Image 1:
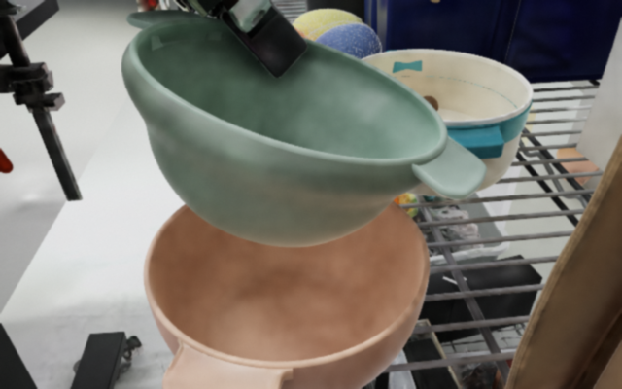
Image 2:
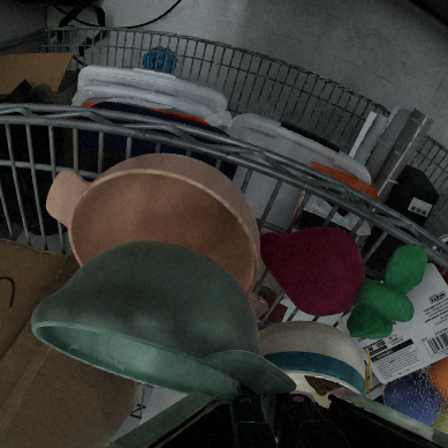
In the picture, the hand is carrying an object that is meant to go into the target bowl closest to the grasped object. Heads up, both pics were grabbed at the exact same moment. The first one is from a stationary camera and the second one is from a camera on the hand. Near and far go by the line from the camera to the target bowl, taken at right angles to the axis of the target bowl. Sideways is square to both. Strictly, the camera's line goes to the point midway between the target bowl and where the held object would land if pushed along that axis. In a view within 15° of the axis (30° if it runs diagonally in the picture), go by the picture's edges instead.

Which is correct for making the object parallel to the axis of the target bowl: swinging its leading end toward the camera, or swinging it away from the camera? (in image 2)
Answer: away
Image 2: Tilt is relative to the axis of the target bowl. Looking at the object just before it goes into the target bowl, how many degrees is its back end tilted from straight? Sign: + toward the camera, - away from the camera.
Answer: -17°
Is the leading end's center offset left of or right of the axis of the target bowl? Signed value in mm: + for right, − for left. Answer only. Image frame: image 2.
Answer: 13.8
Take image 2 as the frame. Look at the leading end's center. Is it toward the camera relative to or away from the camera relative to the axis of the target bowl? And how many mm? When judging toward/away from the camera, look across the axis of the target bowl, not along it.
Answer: toward, 10.2 mm
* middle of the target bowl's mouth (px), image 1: (288, 247)
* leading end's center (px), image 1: (265, 189)
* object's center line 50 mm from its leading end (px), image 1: (297, 80)
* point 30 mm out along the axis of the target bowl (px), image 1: (285, 189)
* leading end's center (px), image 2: (173, 281)
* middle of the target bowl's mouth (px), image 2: (157, 259)
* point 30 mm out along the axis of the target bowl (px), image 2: (140, 294)
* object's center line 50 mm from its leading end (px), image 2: (145, 369)
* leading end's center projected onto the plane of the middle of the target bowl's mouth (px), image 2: (183, 257)
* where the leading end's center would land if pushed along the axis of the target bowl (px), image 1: (268, 226)
